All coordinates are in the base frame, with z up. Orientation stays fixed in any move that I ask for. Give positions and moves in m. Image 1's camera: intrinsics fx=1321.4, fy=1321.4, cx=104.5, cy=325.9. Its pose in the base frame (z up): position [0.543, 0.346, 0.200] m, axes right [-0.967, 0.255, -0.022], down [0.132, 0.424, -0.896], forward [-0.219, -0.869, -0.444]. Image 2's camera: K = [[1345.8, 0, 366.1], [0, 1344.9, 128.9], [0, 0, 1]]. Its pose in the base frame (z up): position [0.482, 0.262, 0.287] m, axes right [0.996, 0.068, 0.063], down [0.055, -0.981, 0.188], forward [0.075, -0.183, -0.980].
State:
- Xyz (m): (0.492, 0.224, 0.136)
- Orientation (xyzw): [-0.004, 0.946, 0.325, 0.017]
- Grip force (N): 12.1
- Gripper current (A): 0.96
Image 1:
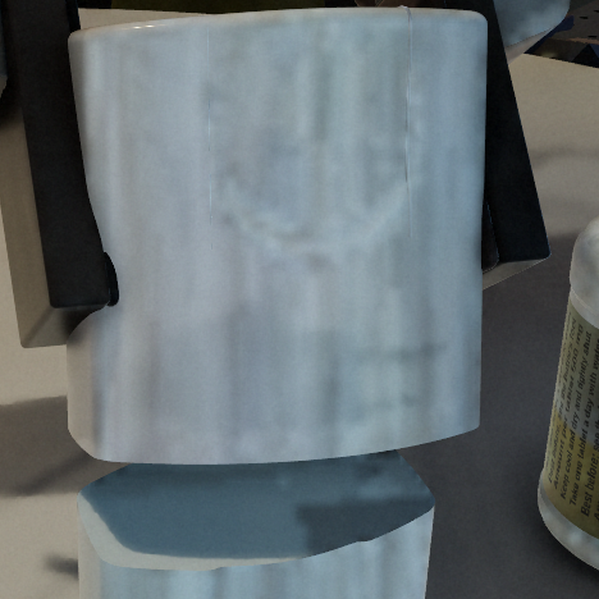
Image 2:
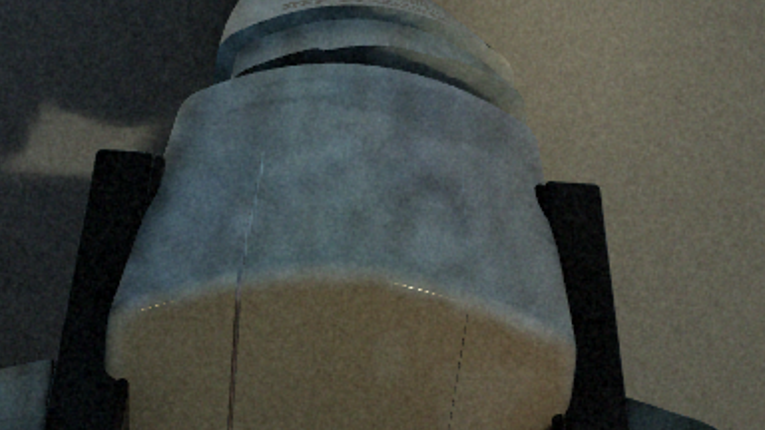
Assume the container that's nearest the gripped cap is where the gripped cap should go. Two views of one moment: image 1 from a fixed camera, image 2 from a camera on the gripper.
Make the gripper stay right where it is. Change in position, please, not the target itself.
(0.000, 0.000, 0.000)
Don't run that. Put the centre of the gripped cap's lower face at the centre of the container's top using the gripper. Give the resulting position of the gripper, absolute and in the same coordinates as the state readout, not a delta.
(0.495, 0.227, 0.129)
